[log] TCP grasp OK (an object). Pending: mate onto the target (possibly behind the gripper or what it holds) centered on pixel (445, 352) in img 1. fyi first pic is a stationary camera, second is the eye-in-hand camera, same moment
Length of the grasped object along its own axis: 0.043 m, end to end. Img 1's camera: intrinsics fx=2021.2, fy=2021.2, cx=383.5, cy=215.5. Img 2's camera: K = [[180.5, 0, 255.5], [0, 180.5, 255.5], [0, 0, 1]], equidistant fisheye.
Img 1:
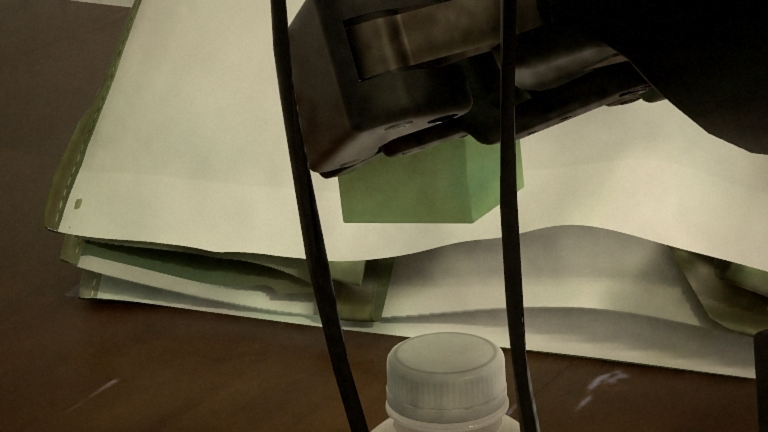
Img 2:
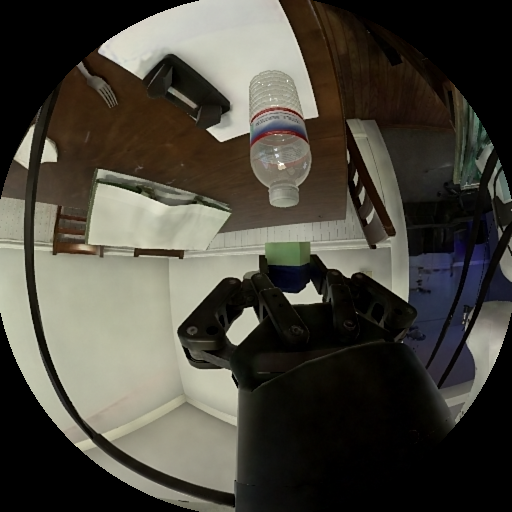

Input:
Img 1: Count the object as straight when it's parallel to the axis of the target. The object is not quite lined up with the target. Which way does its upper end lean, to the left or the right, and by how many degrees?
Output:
To the left, 4°
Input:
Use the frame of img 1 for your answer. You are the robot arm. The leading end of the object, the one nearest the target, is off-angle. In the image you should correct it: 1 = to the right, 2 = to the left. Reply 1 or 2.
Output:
2
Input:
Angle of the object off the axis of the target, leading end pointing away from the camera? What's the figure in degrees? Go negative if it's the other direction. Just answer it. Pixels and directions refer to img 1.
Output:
-6
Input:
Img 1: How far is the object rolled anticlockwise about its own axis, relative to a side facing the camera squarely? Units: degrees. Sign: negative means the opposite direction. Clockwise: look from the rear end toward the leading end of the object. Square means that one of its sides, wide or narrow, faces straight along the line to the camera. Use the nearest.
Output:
-25
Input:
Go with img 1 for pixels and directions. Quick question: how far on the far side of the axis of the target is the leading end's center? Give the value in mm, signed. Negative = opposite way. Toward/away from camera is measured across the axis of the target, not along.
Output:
-1.7
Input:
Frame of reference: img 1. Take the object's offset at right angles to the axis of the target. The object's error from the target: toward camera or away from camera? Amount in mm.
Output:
Toward camera, 1.7 mm.
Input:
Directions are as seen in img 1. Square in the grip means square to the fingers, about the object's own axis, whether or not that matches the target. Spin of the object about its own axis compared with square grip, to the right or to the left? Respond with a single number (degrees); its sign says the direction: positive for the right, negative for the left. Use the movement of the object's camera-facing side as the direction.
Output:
33
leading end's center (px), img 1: (435, 205)
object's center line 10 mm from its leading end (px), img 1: (430, 162)
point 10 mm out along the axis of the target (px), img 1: (444, 313)
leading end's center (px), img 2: (288, 242)
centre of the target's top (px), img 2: (284, 203)
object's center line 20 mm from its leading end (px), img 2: (289, 264)
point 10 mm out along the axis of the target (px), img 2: (285, 213)
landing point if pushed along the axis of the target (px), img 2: (286, 202)
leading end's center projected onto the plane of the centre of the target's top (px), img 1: (439, 355)
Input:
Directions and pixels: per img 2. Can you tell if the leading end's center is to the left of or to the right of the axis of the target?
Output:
right
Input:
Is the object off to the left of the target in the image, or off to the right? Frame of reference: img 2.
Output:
It's off to the right.
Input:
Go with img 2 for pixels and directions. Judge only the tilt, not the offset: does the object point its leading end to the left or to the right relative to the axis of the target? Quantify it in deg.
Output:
1 deg right
